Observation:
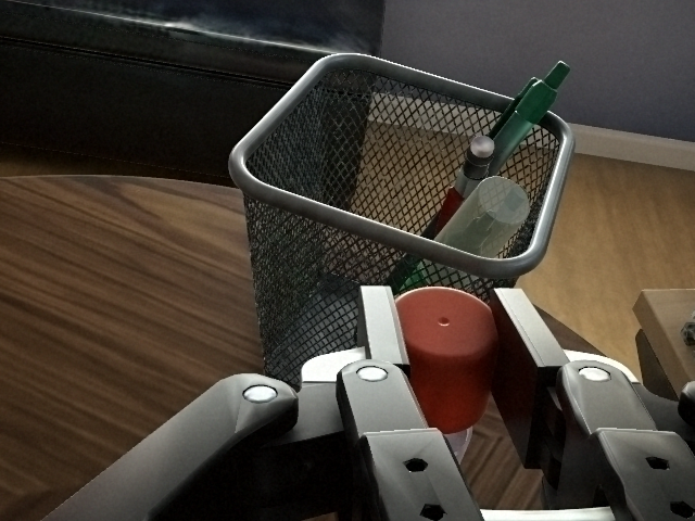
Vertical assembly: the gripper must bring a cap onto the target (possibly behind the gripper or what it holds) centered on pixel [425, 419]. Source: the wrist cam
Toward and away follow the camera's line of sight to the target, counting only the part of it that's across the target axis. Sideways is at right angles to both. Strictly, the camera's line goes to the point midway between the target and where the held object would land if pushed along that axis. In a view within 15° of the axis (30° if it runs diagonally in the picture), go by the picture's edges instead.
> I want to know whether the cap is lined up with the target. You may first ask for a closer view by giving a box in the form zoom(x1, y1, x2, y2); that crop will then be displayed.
zoom(280, 240, 520, 480)
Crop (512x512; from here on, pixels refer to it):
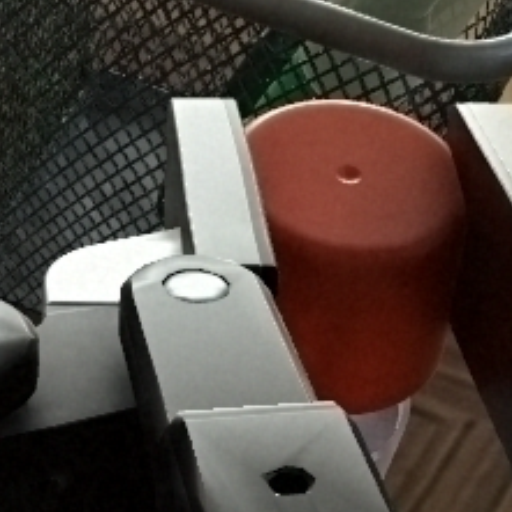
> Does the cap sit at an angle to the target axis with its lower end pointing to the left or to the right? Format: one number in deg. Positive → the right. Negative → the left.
6.8
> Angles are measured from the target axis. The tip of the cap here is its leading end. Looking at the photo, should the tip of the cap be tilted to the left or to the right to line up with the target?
To the left.
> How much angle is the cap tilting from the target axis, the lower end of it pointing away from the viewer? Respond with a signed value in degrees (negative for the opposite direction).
-3.6
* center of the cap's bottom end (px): (323, 323)
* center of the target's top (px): (309, 382)
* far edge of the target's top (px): (336, 308)
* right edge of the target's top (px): (409, 420)
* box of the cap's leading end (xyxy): [202, 238, 443, 417]
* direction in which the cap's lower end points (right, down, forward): [-0.05, 0.80, 0.60]
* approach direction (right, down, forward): [-0.14, 0.73, 0.67]
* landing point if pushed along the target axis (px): (302, 381)
